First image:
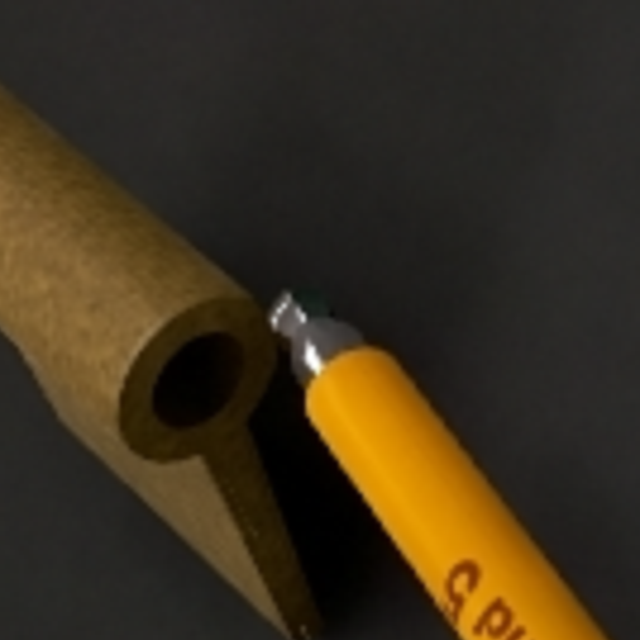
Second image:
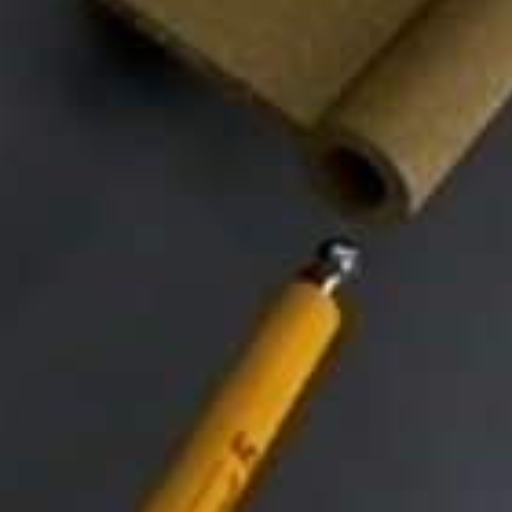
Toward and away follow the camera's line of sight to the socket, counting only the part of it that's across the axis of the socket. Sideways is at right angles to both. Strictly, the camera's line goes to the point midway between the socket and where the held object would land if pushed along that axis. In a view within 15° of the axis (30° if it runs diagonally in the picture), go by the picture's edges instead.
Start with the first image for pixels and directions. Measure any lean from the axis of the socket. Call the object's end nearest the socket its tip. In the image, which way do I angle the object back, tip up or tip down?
Tip down
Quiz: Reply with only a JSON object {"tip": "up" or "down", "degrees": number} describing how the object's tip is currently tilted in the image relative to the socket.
{"tip": "up", "degrees": 10}
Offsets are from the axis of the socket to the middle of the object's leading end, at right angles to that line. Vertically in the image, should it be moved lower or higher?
Lower
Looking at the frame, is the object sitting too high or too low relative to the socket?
Too high
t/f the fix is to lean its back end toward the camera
false
